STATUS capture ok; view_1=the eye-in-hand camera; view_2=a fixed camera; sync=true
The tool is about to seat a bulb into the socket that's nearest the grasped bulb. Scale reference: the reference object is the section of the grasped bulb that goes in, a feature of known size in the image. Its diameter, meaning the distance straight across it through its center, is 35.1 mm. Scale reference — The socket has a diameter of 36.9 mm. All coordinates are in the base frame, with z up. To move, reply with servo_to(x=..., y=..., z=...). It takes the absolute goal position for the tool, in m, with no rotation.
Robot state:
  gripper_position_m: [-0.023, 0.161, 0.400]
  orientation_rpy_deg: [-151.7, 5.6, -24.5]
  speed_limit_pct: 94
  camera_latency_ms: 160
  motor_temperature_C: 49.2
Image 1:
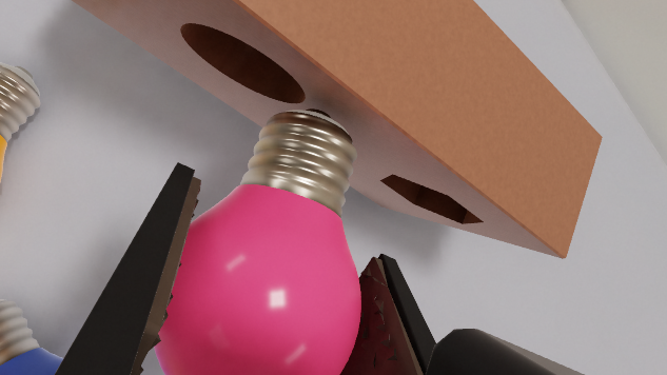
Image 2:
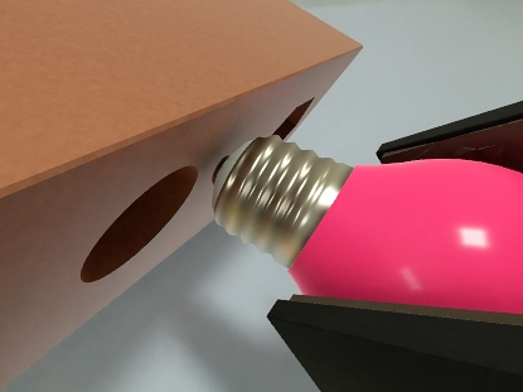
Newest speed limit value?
94%
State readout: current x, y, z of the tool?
[-0.023, 0.161, 0.400]
